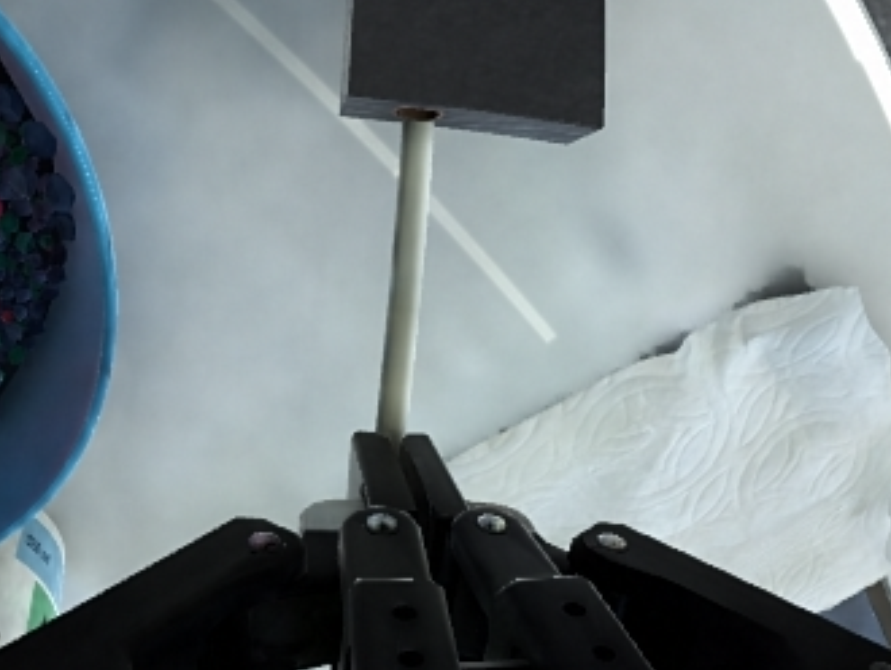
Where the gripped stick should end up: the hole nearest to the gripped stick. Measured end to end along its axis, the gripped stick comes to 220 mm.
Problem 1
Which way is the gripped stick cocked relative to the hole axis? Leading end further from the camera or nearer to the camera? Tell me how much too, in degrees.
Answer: Nearer, 13.7°

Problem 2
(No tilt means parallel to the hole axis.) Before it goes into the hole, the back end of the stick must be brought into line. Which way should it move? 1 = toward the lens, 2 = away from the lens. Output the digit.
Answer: 1

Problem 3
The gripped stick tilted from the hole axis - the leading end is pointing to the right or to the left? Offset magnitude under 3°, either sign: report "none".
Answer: none

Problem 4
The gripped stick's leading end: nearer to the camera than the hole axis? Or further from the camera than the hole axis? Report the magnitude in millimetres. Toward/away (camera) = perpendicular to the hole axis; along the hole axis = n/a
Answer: Further, 1.8 mm
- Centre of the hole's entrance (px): (417, 113)
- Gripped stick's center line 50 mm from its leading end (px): (395, 379)
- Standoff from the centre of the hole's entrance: 0.6 mm
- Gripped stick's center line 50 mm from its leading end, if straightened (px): (398, 394)
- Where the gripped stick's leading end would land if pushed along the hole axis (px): (418, 115)
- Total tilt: 13.8°
